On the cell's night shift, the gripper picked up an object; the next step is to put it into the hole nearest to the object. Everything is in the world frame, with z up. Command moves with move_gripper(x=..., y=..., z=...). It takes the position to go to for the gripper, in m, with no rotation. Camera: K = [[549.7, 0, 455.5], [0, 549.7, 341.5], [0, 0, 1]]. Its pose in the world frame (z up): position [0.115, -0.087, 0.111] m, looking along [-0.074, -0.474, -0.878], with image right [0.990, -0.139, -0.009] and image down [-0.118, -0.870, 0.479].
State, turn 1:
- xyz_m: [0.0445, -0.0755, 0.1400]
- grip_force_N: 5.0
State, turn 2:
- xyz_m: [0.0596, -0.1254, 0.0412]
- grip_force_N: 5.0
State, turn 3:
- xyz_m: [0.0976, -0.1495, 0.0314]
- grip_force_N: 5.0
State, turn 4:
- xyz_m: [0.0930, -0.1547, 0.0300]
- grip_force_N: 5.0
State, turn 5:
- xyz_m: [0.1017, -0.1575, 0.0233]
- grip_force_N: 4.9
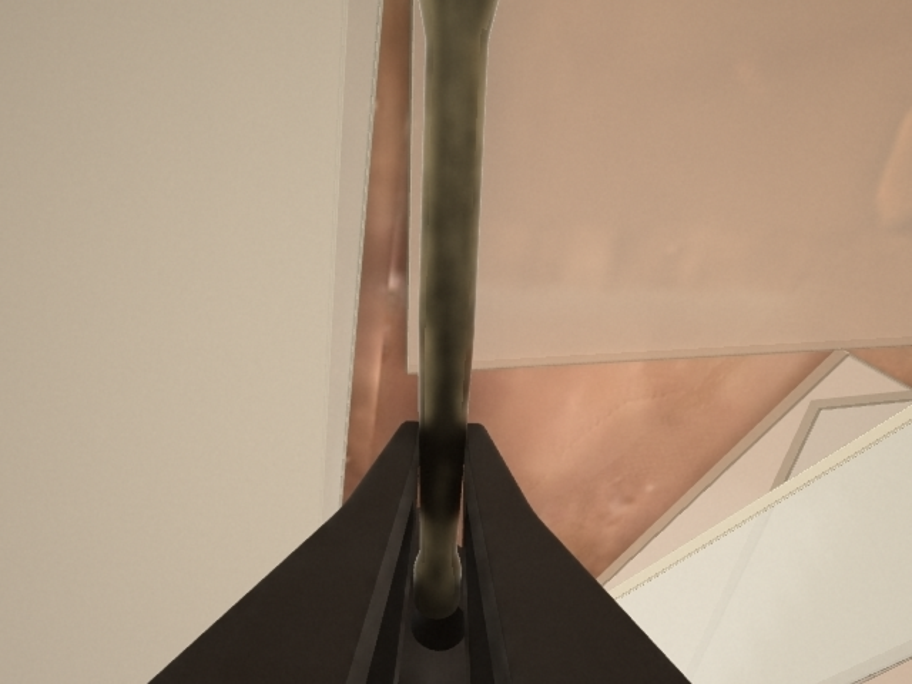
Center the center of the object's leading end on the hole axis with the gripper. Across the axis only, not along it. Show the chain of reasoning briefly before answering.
Now at [0.1017, -0.1575, 0.0233]
Move by [0.0008, -0.0002, 0.0017]
x: 0.1017 + 0.0008 = 0.1025
y: -0.1575 - 0.0002 = -0.1577
z: 0.0233 + 0.0017 = 0.0250
Final answer: move_gripper(x=0.1025, y=-0.1577, z=0.0250)
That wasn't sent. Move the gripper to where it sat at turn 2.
move_gripper(x=0.0596, y=-0.1254, z=0.0412)
